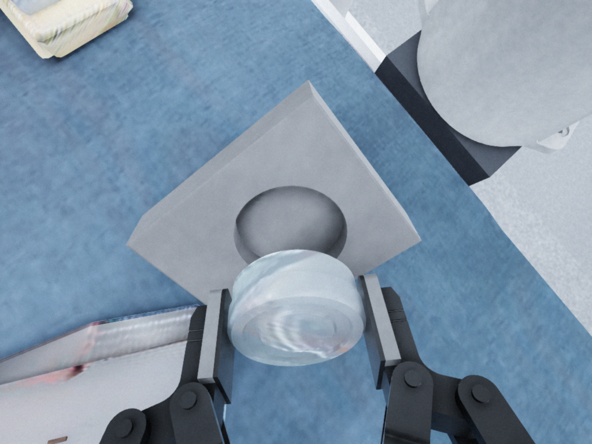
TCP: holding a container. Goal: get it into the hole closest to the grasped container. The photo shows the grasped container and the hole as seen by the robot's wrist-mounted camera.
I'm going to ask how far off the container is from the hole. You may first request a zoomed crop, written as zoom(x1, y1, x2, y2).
zoom(180, 140, 450, 410)
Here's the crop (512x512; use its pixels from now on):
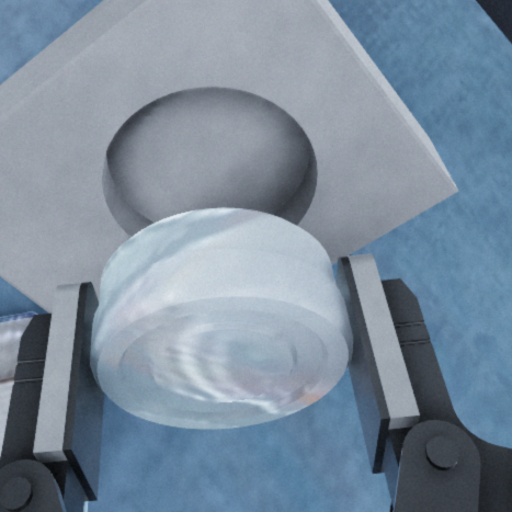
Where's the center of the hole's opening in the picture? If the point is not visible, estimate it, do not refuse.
(210, 182)
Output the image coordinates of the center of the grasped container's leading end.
(216, 281)
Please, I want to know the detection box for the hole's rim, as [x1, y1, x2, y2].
[101, 86, 316, 263]
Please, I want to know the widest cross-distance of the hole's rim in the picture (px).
216 px
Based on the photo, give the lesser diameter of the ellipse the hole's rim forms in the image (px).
175 px
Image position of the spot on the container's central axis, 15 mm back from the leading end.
(221, 340)
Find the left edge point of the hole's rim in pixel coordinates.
(102, 188)
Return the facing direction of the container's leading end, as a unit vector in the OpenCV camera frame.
[-0.07, -0.68, 0.73]
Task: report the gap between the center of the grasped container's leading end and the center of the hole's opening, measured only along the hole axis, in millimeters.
37.2 mm
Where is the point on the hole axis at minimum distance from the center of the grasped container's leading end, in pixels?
(215, 279)
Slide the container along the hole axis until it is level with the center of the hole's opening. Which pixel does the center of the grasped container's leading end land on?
(211, 184)
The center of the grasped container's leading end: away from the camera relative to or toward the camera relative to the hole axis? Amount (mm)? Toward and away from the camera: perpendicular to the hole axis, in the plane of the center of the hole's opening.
away, 0.5 mm
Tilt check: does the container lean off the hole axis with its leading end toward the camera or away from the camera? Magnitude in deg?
toward, 10°
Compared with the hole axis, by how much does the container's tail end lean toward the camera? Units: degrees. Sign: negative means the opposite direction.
-10
